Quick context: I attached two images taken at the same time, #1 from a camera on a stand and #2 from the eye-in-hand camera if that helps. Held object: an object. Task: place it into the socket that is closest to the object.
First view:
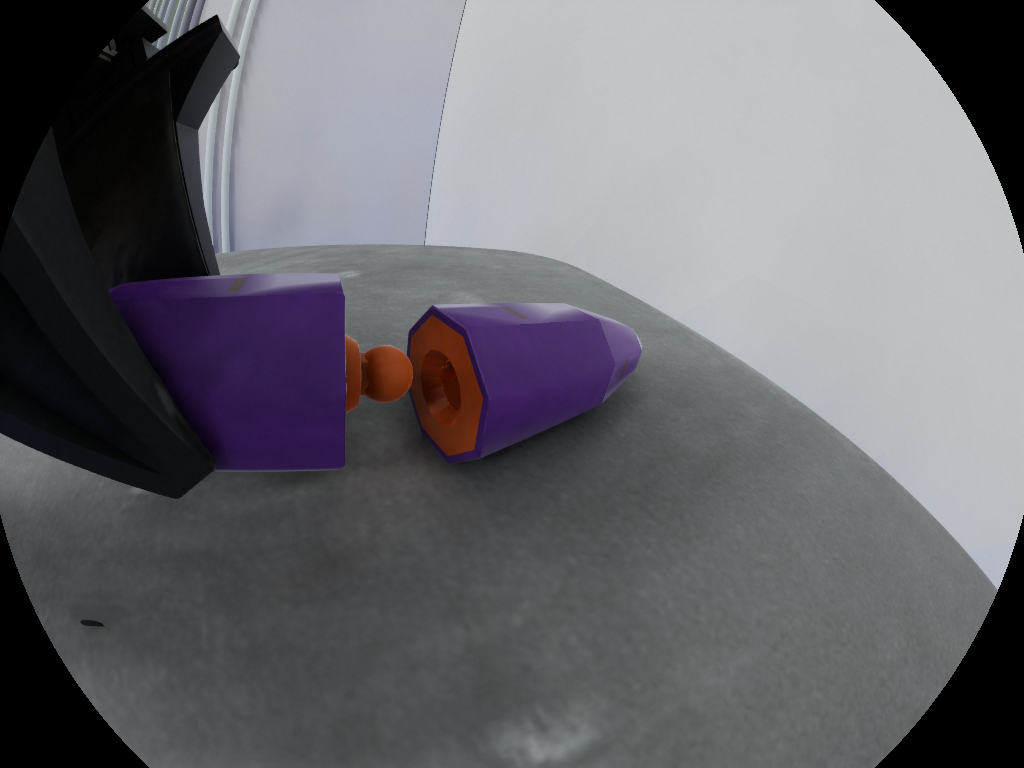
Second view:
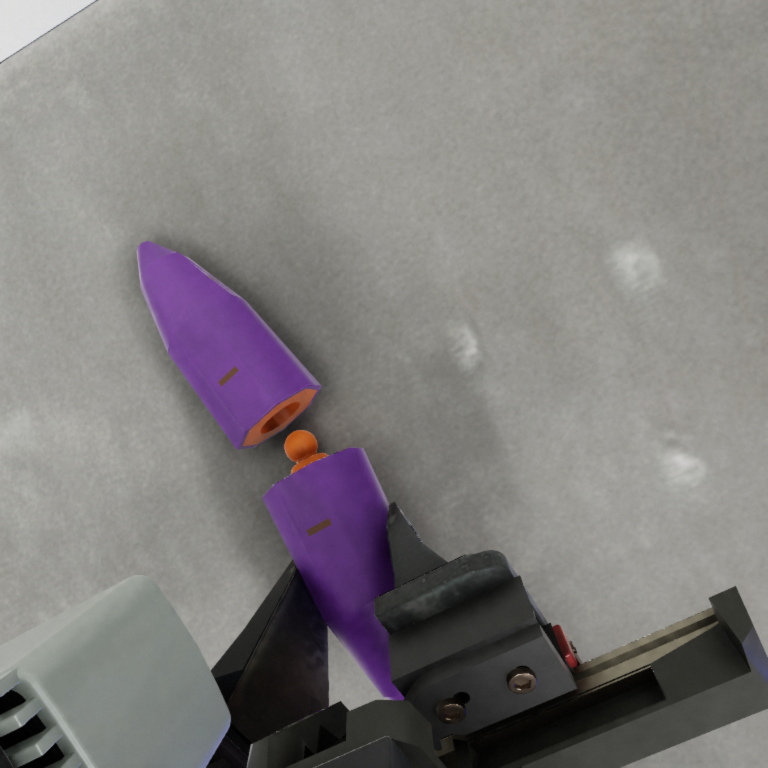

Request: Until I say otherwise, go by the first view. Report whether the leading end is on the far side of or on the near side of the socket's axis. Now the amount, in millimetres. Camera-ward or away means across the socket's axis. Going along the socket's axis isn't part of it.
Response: Near side, 6 mm

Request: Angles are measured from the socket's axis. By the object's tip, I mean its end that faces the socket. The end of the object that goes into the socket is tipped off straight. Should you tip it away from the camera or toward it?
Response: away

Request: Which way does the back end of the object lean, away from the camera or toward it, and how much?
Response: Away from the camera, 7 degrees.

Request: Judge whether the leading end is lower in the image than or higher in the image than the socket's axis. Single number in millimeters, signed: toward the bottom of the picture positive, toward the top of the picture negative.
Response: -4

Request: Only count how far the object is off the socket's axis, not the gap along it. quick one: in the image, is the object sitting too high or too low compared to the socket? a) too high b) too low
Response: a
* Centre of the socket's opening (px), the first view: [439, 388]
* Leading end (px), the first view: [411, 373]
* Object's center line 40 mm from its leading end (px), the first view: [205, 376]
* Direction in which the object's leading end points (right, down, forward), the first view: [0.84, -0.02, 0.54]
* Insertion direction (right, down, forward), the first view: [0.75, -0.20, 0.63]
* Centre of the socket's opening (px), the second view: [280, 417]
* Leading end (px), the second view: [294, 431]
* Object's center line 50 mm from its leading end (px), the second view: [360, 570]
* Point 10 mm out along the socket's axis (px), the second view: [298, 439]
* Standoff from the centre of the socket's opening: 9 mm
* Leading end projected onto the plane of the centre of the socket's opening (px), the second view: [278, 412]
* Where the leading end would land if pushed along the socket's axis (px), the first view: [448, 366]
